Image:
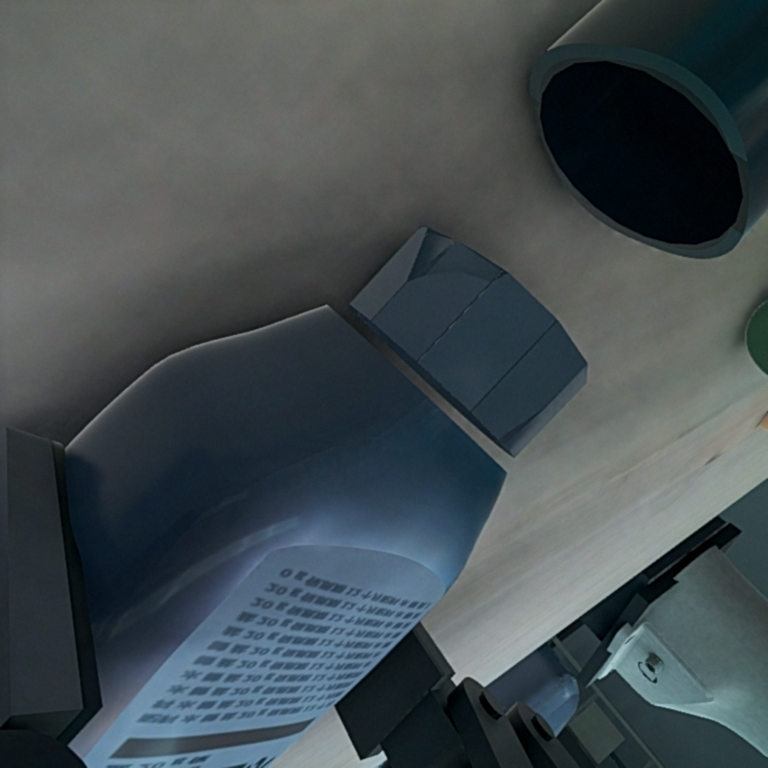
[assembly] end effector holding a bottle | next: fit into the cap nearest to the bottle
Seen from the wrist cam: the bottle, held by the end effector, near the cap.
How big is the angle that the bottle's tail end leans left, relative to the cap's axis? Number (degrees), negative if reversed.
0

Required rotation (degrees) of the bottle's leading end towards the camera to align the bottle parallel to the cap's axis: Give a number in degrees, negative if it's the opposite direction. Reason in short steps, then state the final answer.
If it were straight, the bottle would be seen about 80° from end-on
It's seen about 76° from end-on
Its tail end leans 80 - 76 = 4° closer to the camera, so its leading end points farther from the camera
Final answer: 4

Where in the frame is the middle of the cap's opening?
(628, 164)

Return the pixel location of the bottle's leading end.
(498, 307)

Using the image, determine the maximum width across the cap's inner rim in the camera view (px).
233

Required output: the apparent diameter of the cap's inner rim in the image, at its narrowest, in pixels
140

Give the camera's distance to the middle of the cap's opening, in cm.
8.8 cm

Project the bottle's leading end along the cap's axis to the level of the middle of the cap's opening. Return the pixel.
(629, 166)
